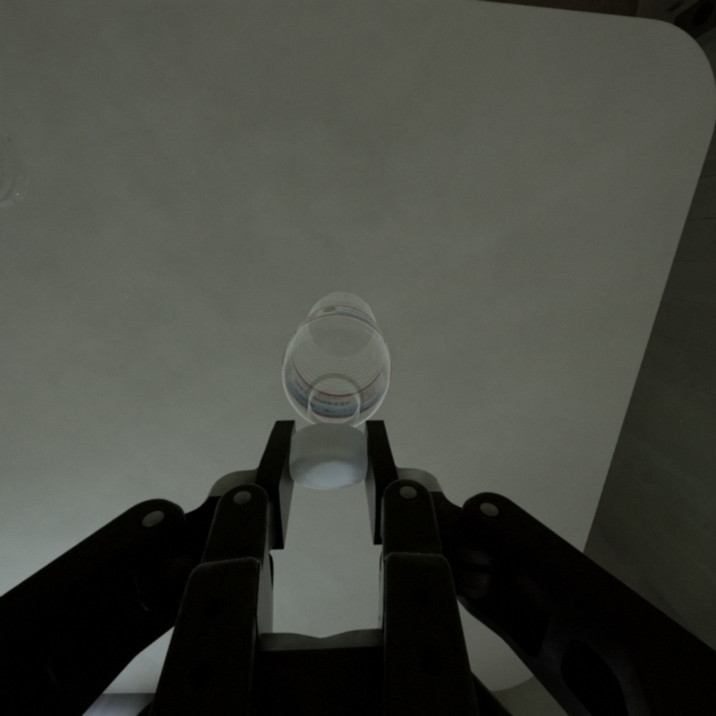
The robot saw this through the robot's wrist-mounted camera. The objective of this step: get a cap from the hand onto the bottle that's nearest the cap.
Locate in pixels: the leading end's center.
[329, 443]
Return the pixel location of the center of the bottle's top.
[333, 412]
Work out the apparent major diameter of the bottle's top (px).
52
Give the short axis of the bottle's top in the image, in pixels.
47
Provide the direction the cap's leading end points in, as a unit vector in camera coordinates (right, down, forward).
[-0.03, -0.72, 0.69]
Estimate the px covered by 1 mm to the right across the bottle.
2.3
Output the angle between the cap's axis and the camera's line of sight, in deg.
60.5
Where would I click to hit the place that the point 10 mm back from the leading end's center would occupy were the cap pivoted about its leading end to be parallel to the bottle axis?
[328, 459]
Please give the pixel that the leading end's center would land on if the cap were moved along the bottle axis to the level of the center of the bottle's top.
[332, 412]
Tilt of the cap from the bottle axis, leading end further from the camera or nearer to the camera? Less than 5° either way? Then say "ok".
Nearer
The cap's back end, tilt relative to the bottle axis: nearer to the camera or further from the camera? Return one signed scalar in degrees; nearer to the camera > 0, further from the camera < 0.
-29.0
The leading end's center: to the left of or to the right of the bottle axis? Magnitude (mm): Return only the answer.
0.6 mm left
